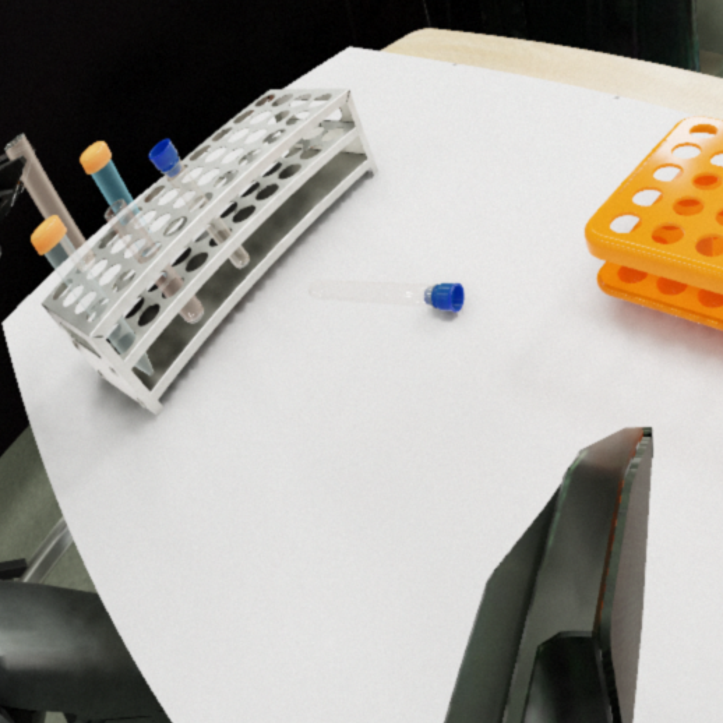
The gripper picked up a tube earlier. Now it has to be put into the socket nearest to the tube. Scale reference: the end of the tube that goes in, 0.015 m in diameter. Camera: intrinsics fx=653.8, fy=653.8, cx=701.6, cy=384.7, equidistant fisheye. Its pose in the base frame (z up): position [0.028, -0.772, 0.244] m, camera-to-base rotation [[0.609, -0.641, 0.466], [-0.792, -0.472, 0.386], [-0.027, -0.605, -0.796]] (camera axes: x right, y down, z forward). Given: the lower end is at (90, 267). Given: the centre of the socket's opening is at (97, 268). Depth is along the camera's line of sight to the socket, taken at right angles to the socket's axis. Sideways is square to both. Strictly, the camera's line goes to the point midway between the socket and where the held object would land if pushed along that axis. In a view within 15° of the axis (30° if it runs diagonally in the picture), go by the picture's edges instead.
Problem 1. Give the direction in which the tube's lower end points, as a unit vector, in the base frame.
[-0.03, -0.01, -1.00]
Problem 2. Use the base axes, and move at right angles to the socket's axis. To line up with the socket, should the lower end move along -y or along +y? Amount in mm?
Unclear from this view: somewhere between 13 mm -y and 2 mm -y. I'd look again from closer, or from another side.
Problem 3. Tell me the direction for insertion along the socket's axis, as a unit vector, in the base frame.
[0.00, 0.00, -1.00]
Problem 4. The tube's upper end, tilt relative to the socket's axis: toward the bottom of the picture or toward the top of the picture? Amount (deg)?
1.8° up
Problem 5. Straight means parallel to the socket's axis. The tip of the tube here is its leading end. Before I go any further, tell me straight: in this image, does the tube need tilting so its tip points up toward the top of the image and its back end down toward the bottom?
Yes
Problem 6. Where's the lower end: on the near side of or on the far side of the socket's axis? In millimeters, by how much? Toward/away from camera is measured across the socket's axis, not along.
Hard to tell from this view: somewhere between 3 mm to the near side and 9 mm to the far side. I'd look again from closer, or from another side.
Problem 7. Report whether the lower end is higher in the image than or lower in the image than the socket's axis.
Lower
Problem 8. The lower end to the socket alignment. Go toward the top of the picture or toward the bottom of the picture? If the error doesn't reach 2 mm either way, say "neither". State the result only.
Up
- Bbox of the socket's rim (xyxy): [86, 258, 107, 279]
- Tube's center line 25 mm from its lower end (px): (70, 238)
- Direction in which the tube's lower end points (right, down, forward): [0.02, 0.63, 0.78]
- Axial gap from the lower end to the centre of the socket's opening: 2 mm
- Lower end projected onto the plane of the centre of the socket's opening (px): (92, 270)
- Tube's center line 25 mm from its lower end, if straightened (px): (69, 239)
